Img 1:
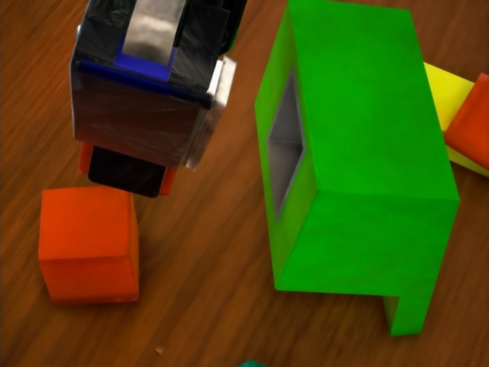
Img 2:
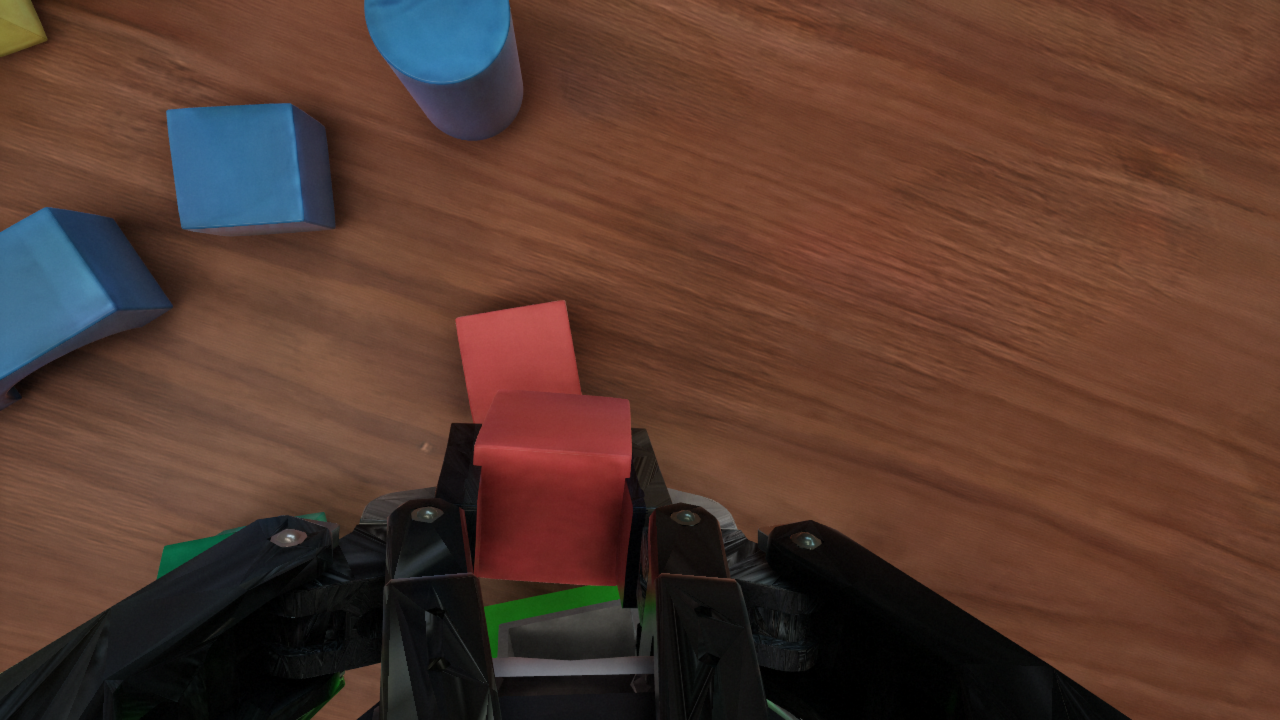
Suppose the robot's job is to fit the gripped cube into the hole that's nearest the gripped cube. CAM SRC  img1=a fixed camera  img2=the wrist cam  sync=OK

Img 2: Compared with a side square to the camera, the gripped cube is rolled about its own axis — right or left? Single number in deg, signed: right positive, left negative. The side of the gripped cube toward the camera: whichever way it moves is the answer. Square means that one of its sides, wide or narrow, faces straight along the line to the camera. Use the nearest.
-3
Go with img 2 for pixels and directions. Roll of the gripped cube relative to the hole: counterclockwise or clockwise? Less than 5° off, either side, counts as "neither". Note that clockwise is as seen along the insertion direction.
Clockwise
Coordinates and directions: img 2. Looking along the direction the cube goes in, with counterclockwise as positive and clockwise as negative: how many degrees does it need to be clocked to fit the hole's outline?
7°
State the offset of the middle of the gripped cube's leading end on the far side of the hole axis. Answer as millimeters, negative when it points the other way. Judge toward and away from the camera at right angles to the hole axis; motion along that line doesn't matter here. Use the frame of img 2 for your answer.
-1.6
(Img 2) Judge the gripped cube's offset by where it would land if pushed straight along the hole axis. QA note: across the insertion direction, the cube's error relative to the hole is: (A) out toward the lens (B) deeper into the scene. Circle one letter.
A
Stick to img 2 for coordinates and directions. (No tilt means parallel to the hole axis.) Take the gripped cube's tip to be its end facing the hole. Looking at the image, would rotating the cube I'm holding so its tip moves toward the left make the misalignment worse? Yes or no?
Yes
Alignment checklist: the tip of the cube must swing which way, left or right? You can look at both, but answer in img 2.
right
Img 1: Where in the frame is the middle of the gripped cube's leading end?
[186, 133]
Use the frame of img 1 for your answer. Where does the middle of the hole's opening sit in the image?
[284, 144]
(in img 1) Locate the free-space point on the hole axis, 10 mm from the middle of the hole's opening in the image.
[252, 142]
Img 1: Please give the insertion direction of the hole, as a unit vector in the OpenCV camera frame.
[0.97, 0.07, 0.21]
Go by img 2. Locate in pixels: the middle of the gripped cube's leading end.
[550, 542]
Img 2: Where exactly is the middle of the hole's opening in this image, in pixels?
[573, 656]
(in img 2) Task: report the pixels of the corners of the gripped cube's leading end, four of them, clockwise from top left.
[492, 503], [618, 512], [618, 588], [468, 578]
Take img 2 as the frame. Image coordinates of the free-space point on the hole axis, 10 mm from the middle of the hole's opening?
[566, 619]
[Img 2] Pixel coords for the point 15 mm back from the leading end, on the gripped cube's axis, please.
[554, 478]
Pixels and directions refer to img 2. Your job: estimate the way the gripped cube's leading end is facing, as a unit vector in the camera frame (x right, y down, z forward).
[-0.09, 0.95, 0.31]
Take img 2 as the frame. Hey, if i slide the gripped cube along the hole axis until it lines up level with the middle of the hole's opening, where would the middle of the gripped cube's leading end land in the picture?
[573, 661]
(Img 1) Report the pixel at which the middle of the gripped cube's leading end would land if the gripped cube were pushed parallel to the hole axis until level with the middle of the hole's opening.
[285, 141]
